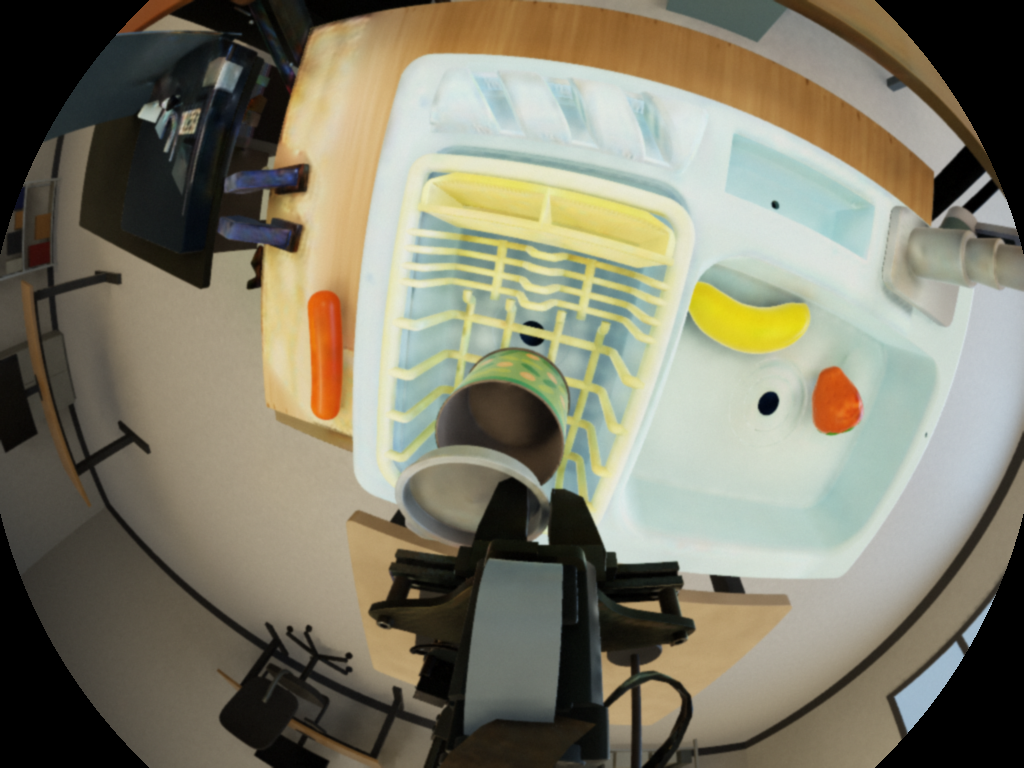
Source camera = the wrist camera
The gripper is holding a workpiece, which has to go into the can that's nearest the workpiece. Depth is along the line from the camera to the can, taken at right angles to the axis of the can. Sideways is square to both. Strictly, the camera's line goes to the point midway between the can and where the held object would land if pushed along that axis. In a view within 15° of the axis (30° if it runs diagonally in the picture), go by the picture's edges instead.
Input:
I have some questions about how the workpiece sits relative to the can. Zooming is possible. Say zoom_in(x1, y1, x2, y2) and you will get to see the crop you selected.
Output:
zoom_in(340, 330, 620, 610)
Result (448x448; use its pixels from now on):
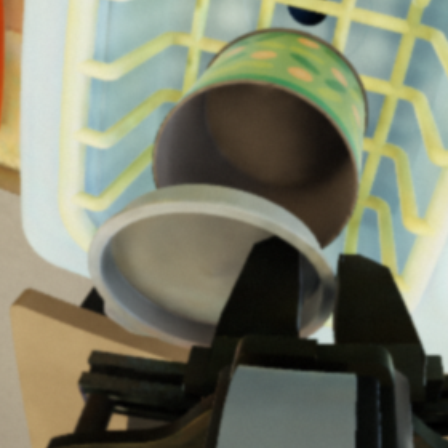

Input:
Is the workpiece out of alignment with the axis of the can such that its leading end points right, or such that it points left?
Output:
Left

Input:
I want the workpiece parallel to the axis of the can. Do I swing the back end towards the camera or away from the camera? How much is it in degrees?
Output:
Towards, 11 degrees

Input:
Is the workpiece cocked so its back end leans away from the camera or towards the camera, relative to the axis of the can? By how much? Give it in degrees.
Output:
Away, 11 degrees

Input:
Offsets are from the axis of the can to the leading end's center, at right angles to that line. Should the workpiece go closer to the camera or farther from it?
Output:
Closer

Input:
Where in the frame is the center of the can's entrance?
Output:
x=252, y=179

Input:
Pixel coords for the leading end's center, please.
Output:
x=215, y=261

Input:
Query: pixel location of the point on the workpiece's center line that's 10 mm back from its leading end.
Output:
x=209, y=290

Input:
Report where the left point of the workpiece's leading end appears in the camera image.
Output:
x=111, y=228

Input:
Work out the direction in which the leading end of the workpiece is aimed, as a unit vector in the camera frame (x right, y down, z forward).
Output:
[0.08, -0.55, 0.83]

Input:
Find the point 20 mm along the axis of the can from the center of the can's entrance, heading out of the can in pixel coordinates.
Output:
x=236, y=214

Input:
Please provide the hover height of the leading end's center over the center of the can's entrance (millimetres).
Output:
27 mm

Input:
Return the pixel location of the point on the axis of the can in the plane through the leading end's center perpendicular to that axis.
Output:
x=230, y=228

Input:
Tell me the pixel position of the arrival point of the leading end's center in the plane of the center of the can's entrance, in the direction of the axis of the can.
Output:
x=237, y=211

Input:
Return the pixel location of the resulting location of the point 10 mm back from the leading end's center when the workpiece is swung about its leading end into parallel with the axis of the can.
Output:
x=205, y=284
